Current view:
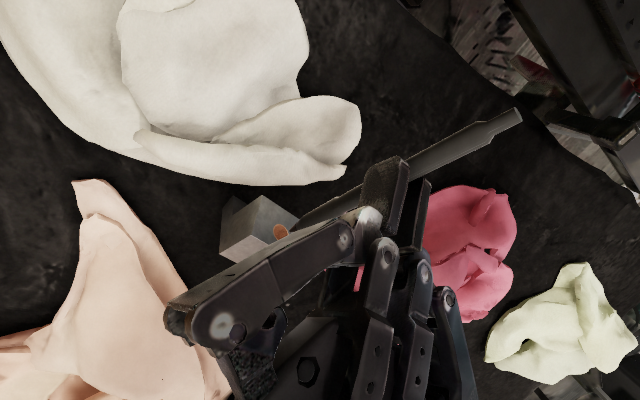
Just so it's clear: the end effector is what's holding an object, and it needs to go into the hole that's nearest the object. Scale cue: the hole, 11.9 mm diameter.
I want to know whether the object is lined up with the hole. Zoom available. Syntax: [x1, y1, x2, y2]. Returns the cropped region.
[240, 190, 340, 290]
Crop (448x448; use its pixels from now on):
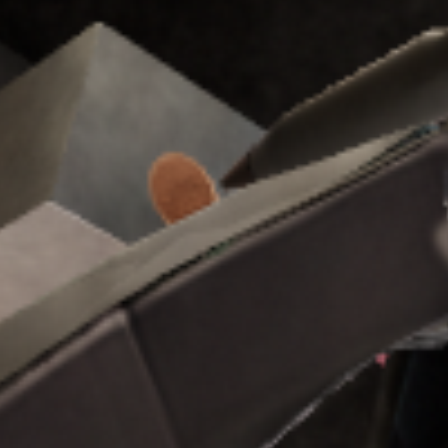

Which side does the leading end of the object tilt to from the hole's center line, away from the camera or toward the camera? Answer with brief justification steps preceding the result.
Leading end at (226, 184)
30 mm back along its center line: (353, 119)
If it were straight, that would be at (368, 106)
The difference has a component of 17.7 px toward the camera
At about 4.39 px/mm, that's 17.7 / 4.39 = 4.0 mm
Its back end leans asin(4.0 / 30) = 8° that way, so its leading end points away from the camera
=> Away

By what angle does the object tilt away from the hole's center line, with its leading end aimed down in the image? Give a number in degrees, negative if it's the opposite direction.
-1
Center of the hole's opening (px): (183, 193)
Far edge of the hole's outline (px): (207, 180)
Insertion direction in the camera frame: [-0.70, 0.41, 0.58]
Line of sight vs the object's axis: 40°
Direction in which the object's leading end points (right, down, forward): [-0.63, 0.36, 0.68]
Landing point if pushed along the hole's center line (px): (190, 203)
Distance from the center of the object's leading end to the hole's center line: 1.9 mm
